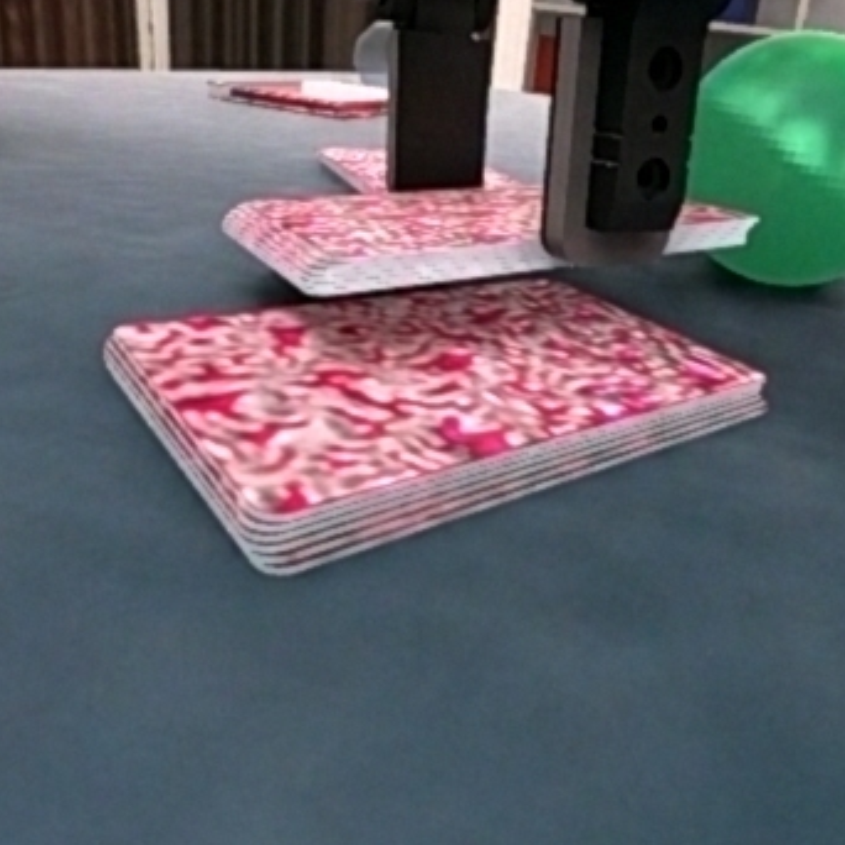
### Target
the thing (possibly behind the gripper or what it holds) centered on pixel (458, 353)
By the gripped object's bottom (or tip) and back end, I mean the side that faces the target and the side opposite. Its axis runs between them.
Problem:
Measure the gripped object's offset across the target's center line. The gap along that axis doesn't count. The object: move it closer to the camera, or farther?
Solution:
Closer

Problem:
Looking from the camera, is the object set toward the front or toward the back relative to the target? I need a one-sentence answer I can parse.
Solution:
It is set toward the back.

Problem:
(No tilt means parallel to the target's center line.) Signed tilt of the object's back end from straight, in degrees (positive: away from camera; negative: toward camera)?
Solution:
+2°

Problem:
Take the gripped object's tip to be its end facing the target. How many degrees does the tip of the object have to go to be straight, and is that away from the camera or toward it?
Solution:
2°, away from the camera

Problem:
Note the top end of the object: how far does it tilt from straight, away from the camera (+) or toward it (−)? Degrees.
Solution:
2°

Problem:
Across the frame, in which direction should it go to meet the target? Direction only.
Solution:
left

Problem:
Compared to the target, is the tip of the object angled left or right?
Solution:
Right.
